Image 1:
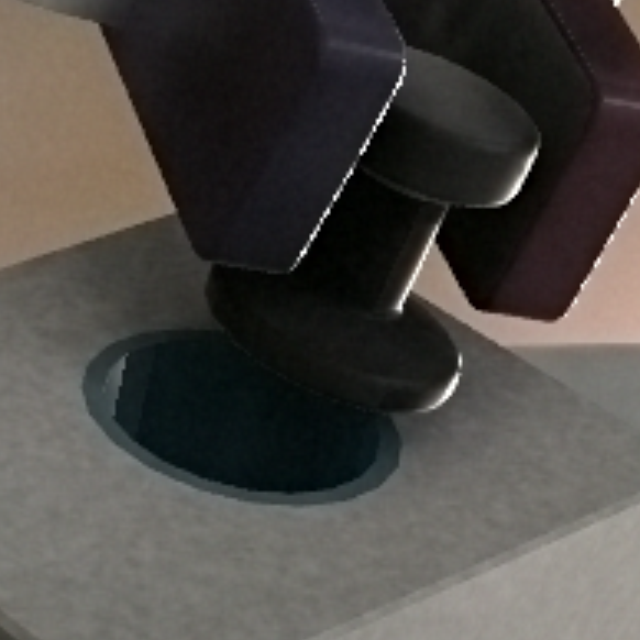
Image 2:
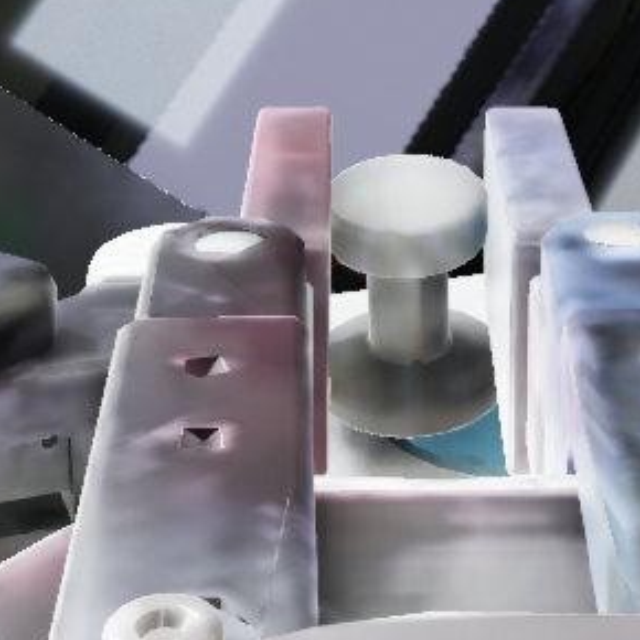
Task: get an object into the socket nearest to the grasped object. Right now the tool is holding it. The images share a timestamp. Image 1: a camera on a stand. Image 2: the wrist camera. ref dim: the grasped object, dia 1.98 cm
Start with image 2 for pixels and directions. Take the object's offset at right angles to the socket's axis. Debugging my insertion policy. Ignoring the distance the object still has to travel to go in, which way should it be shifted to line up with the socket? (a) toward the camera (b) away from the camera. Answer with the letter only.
b
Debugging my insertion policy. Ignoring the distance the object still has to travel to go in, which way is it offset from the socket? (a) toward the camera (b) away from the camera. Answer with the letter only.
a
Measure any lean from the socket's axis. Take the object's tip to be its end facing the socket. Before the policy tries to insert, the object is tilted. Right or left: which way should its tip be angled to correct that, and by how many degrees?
Left, 11 degrees
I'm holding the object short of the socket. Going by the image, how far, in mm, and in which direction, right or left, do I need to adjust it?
6.4 mm, right
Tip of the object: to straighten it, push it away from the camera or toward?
Toward
